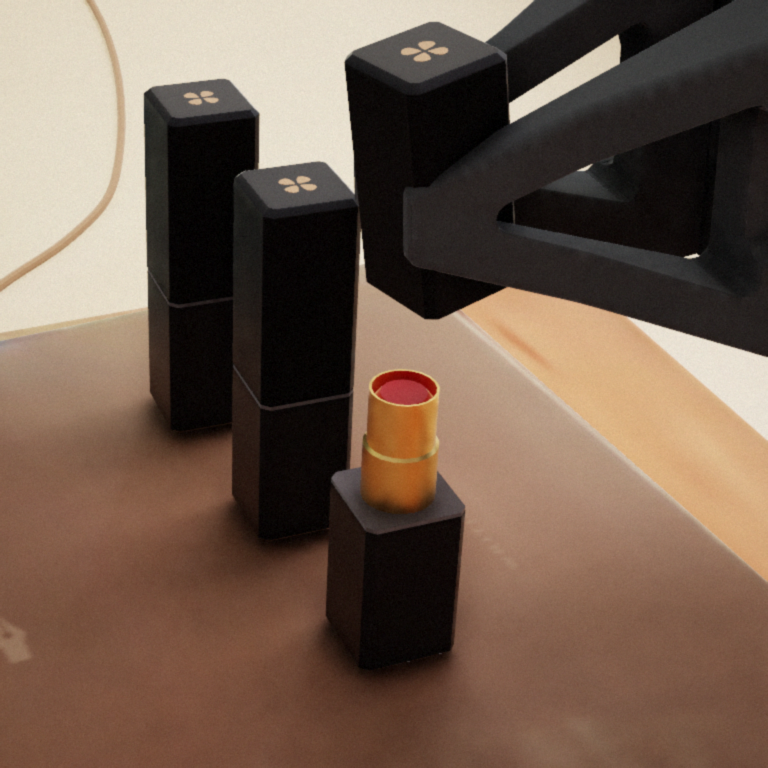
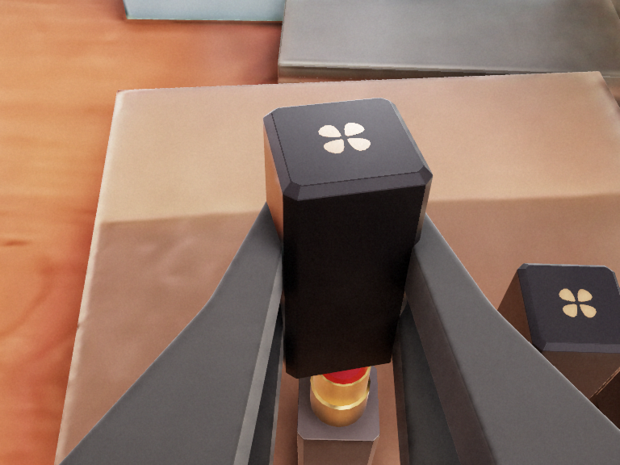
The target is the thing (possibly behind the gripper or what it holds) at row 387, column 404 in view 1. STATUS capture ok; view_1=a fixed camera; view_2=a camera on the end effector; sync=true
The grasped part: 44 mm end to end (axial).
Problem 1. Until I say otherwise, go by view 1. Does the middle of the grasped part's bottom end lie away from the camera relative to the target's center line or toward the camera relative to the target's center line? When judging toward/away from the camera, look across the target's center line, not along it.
Toward
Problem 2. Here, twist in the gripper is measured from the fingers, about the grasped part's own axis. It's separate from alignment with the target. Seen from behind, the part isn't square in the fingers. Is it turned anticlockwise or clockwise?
anticlockwise
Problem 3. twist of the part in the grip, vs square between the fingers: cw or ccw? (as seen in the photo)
ccw
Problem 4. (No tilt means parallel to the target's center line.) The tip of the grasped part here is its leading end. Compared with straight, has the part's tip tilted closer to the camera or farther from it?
Farther from the camera.
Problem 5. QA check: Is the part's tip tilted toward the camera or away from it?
The tip is tilted 3° away from the camera.
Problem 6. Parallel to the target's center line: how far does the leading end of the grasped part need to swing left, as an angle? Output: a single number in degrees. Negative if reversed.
+7
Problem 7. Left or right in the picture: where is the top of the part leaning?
Left
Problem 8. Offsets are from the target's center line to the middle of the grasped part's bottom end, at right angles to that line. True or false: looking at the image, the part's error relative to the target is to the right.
True
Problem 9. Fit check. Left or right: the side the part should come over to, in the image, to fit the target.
Left
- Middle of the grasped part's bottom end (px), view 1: (441,278)
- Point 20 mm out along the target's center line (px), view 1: (410,292)
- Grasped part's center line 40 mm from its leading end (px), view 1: (426,72)
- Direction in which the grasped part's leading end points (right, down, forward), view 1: [0.08, 0.83, 0.56]
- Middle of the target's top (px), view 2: (342,358)
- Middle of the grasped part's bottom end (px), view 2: (330,324)
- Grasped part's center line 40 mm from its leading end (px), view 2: (342,159)
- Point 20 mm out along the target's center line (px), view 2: (347,315)
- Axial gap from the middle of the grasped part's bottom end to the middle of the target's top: 23.9 mm
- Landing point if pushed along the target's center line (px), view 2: (327,376)
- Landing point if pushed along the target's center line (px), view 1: (433,392)
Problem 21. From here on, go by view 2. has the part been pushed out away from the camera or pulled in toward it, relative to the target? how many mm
pulled in toward the camera, 4.7 mm
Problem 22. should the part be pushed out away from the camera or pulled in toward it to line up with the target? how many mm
pushed out away from the camera, 4.7 mm
